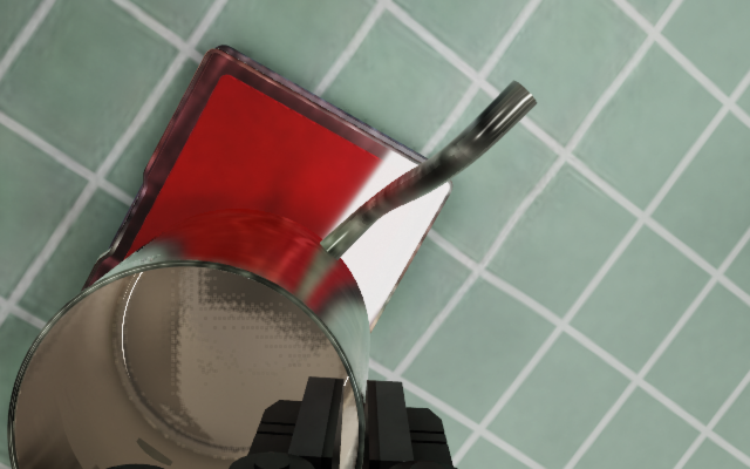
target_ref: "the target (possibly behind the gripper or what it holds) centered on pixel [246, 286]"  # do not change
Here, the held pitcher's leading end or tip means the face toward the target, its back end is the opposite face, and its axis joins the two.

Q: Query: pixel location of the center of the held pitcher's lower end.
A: (240, 336)
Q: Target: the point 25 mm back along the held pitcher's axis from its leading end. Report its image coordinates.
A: (228, 358)
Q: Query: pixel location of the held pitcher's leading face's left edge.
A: (116, 347)
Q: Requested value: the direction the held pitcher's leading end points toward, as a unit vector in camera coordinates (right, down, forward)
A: [-0.04, -0.10, 0.99]
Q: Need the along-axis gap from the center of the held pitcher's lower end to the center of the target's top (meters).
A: 0.0278
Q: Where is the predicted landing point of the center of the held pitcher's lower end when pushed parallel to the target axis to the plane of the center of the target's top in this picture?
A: (238, 305)
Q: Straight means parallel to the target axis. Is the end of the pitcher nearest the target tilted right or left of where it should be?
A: right
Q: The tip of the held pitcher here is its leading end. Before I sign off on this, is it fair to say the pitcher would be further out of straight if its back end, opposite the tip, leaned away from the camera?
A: No
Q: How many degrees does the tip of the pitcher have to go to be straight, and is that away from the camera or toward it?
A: 8°, toward the camera
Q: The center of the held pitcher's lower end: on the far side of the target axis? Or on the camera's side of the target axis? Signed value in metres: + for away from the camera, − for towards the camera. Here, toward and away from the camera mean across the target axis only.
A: 0.0056
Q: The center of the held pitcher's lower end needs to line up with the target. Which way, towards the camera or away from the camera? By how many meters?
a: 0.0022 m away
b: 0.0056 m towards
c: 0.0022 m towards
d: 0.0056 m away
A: b
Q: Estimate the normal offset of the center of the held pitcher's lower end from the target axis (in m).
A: 0.0063
